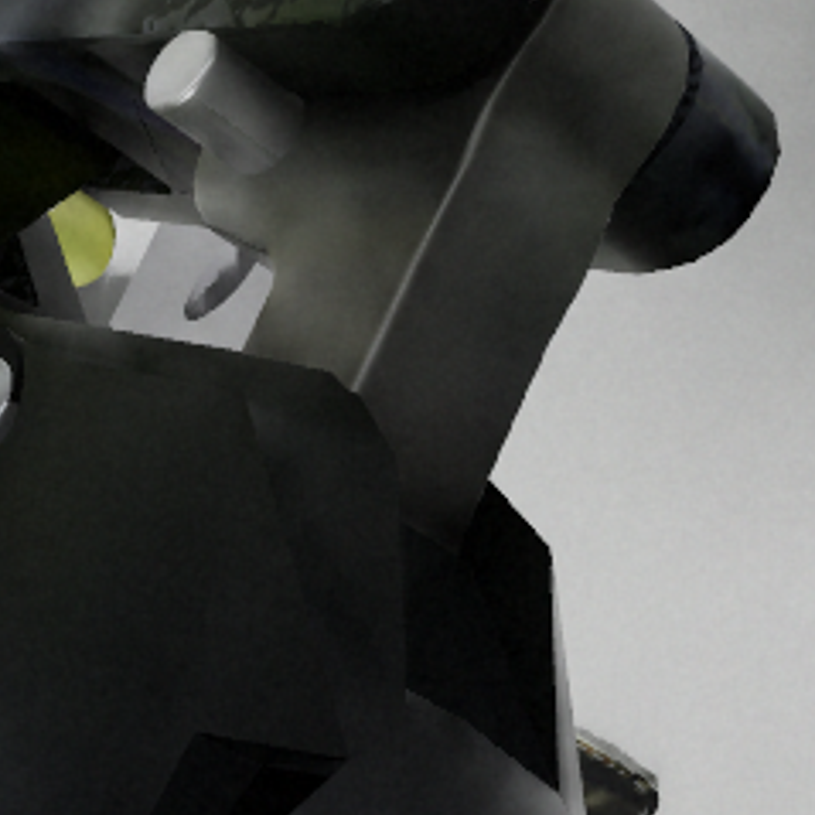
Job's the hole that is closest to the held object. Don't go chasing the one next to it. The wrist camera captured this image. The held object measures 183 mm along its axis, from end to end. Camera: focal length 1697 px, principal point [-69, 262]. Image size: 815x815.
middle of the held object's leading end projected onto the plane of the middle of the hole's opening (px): [184, 308]
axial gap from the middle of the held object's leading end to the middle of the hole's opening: 14.4 mm
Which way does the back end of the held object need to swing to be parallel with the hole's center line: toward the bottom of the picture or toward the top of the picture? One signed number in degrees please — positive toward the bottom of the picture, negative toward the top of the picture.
1
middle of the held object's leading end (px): [94, 258]
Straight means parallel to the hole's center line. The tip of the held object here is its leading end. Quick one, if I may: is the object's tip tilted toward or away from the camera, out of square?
Away
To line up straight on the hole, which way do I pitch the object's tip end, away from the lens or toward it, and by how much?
Toward the lens, 4°
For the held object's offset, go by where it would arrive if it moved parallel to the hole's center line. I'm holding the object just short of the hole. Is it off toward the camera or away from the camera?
It's off away from the camera.
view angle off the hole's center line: 57 degrees
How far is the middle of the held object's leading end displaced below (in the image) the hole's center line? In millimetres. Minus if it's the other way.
6.4
